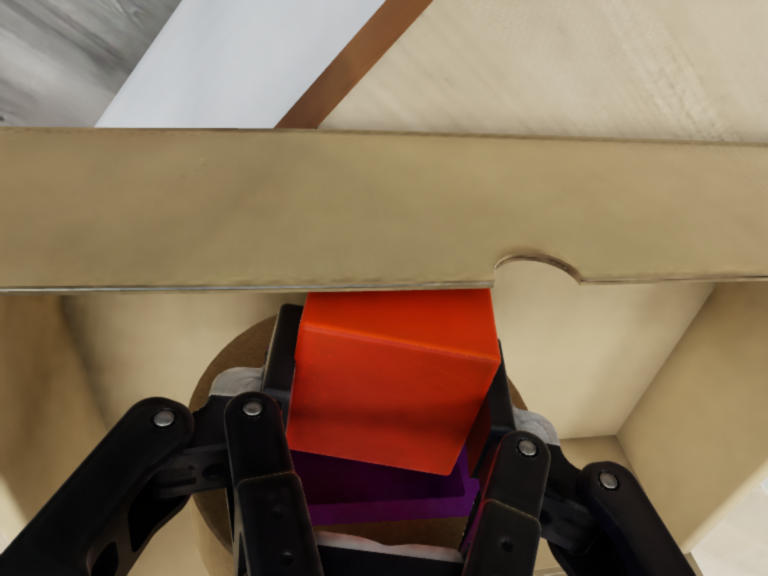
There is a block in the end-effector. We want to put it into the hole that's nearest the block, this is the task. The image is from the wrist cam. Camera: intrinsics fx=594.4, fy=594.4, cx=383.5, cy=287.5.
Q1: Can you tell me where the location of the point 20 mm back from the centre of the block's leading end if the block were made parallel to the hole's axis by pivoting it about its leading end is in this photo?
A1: (381, 359)
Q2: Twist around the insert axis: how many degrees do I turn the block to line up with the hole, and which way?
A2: 12°, counterclockwise
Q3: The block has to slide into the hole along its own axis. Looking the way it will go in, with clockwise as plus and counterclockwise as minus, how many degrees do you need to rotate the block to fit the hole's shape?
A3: -12°
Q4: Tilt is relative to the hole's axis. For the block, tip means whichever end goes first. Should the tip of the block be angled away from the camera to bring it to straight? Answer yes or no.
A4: yes
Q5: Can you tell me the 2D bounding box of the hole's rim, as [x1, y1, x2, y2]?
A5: [283, 357, 466, 506]
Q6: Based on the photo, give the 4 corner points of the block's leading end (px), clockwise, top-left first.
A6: (307, 332), (445, 357), (450, 478), (279, 450)
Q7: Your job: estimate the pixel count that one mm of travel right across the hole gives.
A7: 3.0
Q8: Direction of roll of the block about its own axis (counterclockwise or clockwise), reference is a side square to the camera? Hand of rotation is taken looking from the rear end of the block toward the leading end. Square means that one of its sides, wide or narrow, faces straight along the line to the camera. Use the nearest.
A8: counterclockwise
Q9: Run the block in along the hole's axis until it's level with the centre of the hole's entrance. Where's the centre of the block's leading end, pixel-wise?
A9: (370, 408)
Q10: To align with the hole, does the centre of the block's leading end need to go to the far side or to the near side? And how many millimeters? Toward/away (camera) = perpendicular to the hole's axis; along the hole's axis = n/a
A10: 5.4 mm to the near side
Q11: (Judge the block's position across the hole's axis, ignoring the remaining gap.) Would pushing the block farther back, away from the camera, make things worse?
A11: Yes
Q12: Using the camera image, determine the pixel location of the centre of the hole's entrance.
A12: (368, 421)
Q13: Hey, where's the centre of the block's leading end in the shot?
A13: (372, 398)
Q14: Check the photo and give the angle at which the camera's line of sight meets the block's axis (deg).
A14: 43
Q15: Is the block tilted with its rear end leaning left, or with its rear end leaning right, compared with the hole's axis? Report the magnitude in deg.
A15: 2° right
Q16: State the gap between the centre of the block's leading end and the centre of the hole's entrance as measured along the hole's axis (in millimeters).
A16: 5.5
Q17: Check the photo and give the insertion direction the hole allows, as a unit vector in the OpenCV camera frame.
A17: [-0.15, 0.73, 0.66]
